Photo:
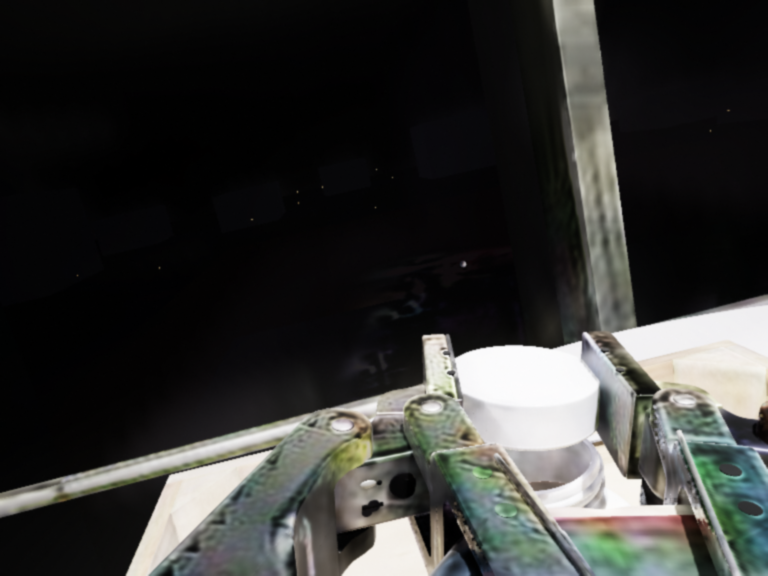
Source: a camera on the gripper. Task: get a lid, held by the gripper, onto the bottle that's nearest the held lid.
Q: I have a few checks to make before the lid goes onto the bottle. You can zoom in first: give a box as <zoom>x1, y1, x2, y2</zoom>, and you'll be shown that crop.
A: <zoom>410, 356, 630, 576</zoom>
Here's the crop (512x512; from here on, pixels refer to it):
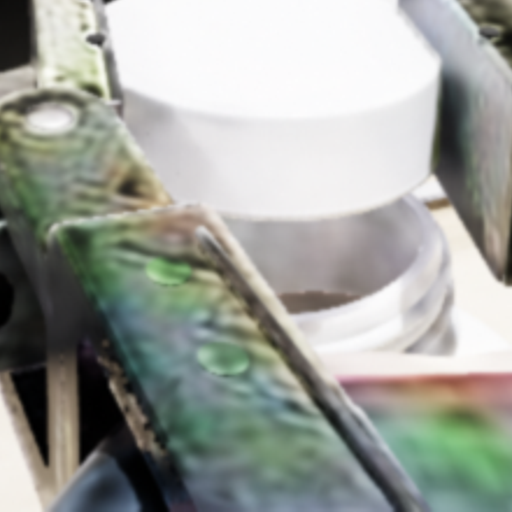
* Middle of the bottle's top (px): (283, 235)
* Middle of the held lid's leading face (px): (256, 131)
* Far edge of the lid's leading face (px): (244, 60)
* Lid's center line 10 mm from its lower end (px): (257, 50)
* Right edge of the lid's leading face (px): (438, 136)
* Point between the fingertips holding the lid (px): (240, 21)
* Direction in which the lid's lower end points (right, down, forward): [0.04, 0.97, 0.26]
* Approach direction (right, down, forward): [0.20, 0.95, 0.24]
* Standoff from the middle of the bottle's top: 15 mm
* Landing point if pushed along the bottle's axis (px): (275, 250)
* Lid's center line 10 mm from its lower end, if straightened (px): (243, 51)

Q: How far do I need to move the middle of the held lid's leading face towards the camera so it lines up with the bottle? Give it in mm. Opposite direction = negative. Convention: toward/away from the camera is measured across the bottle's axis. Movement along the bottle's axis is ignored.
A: -3

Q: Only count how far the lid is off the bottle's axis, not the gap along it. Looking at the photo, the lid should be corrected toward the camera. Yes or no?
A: No

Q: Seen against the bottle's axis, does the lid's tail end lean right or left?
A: Right

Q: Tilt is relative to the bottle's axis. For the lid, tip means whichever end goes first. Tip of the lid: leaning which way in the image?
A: Left
